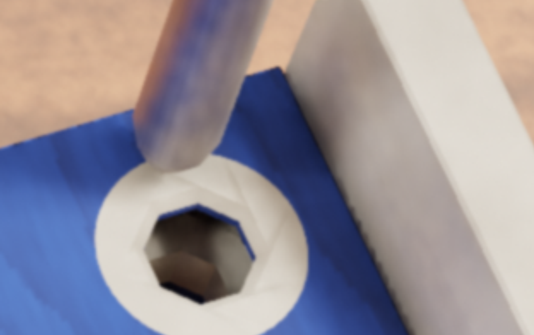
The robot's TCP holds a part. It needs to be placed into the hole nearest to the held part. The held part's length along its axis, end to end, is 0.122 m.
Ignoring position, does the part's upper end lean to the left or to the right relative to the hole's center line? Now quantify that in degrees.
Left, 1°
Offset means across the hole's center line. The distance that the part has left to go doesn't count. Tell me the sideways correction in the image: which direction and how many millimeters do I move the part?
Right, 5.6 mm
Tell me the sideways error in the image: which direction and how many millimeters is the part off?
Left, 5.6 mm
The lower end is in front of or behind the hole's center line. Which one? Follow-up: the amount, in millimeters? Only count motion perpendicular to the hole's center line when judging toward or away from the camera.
Behind, 5.9 mm
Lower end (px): x=165, y=158
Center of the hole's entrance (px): x=202, y=248
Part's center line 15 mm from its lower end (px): x=197, y=70
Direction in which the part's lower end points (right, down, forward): [-0.20, 0.45, 0.87]
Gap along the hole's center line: 1.4 mm
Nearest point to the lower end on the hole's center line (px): x=205, y=240
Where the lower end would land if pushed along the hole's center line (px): x=162, y=165
